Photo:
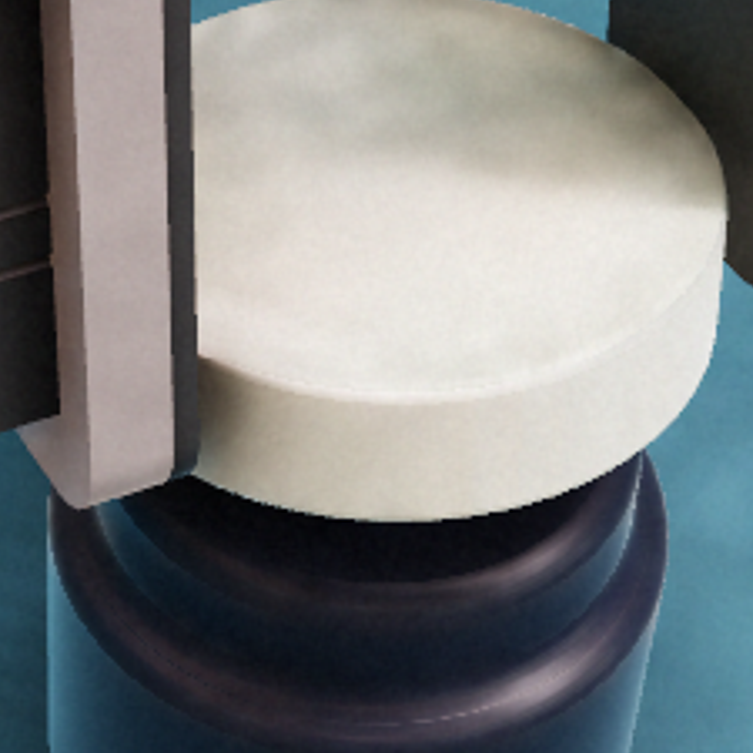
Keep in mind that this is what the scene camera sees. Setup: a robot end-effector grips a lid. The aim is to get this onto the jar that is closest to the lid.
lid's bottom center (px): (390, 308)
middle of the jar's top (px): (372, 398)
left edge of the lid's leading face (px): (64, 288)
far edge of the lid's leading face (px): (411, 114)
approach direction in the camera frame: [-0.10, 0.68, 0.73]
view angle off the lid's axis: 50.8 degrees
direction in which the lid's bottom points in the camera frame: [-0.05, 0.75, 0.65]
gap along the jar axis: 8.3 mm
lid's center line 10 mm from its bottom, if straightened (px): (402, 190)
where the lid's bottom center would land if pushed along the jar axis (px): (380, 401)
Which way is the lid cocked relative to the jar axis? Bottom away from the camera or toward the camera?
toward
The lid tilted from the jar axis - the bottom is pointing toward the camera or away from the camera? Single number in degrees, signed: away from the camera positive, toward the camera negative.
-5.8
